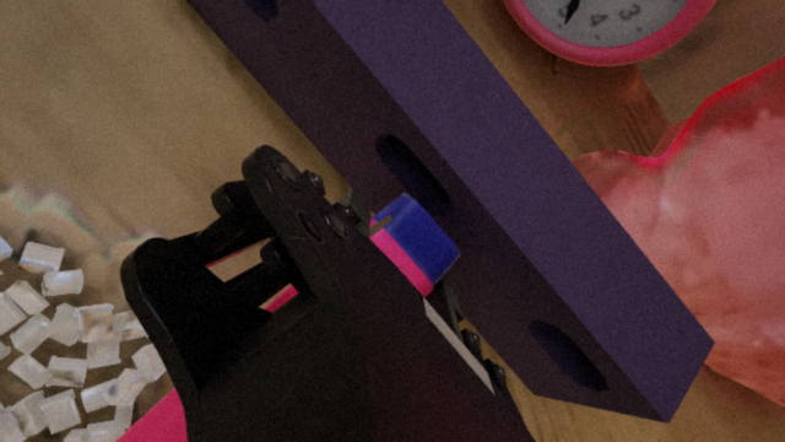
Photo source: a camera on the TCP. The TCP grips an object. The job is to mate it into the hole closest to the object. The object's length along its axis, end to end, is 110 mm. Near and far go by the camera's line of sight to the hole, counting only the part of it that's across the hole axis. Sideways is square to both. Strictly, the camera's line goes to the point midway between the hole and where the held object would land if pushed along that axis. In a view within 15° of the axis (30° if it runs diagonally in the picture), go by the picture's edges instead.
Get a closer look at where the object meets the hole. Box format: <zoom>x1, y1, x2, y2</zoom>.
<zoom>350, 60, 600, 310</zoom>
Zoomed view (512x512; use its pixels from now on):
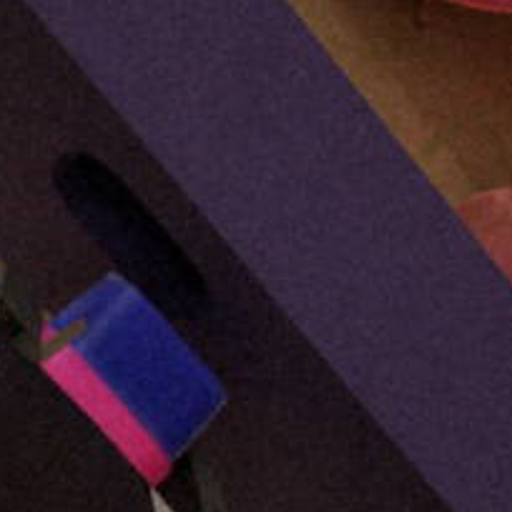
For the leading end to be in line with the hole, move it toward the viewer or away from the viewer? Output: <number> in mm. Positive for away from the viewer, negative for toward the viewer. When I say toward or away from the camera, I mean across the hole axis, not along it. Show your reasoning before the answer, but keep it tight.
Leading end at [168, 337], hole at [130, 239]
Gap along the axis ≈ 6.3 mm
Pushed straight in, it lands at [197, 307]
Its miss has a component of 0.5 px away from the viewer
Scale that way ≈ 3.48 px/mm
Offset = 0.5 / 3.48 = 0.1 mm
Answer: -0.1
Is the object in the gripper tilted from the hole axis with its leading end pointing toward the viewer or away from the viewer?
toward
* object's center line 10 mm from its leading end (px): [113, 389]
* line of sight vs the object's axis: 79°
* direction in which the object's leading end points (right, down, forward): [0.72, -0.68, 0.15]
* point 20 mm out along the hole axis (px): [30, 336]
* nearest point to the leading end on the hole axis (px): [100, 269]
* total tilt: 14°
